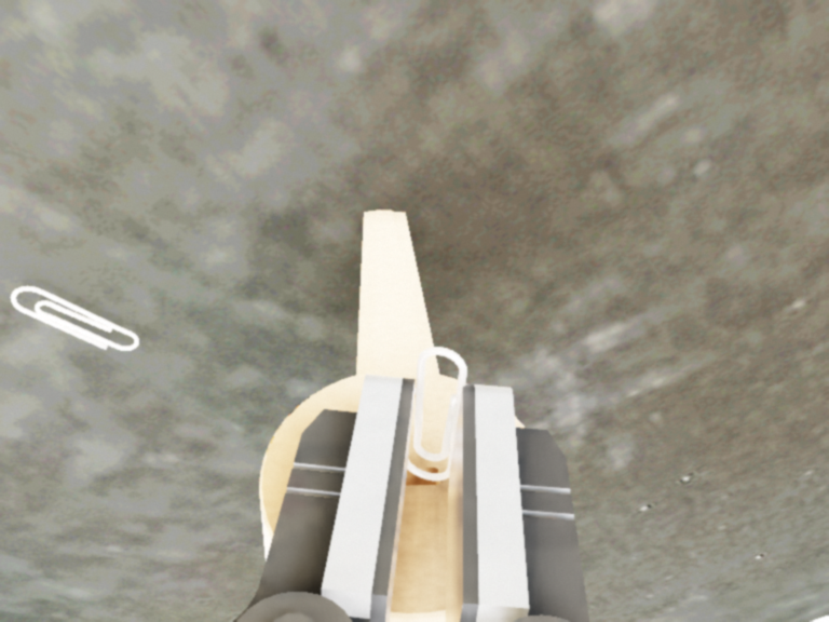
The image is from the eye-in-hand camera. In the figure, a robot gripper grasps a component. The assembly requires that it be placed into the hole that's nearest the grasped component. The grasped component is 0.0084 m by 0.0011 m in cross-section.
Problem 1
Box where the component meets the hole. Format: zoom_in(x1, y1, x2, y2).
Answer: zoom_in(300, 320, 510, 530)
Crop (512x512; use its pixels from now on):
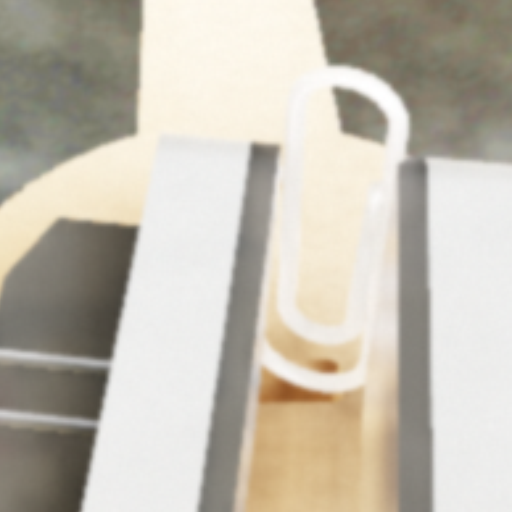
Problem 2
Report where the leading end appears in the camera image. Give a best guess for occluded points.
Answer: (307, 384)
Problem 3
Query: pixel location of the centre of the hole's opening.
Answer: (261, 381)
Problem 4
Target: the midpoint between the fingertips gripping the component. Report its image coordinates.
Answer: (319, 355)
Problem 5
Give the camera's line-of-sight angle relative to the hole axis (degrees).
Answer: 35 deg
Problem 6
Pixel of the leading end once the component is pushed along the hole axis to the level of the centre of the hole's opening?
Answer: (305, 391)
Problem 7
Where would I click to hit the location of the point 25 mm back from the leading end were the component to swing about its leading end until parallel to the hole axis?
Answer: (346, 119)
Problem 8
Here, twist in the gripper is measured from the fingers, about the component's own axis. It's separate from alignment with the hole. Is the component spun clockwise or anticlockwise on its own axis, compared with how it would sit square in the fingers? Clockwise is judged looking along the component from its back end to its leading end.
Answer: clockwise
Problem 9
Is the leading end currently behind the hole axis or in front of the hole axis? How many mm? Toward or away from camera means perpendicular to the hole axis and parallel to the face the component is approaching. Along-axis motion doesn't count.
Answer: in front, 0.3 mm
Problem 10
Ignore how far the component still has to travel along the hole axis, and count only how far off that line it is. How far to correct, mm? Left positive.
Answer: 2.8 mm
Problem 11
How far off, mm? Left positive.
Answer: -2.8 mm
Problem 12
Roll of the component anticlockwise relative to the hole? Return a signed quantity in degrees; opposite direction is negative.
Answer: -22
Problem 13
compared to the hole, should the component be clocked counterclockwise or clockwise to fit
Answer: counterclockwise
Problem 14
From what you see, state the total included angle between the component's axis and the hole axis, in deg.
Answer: 1 deg
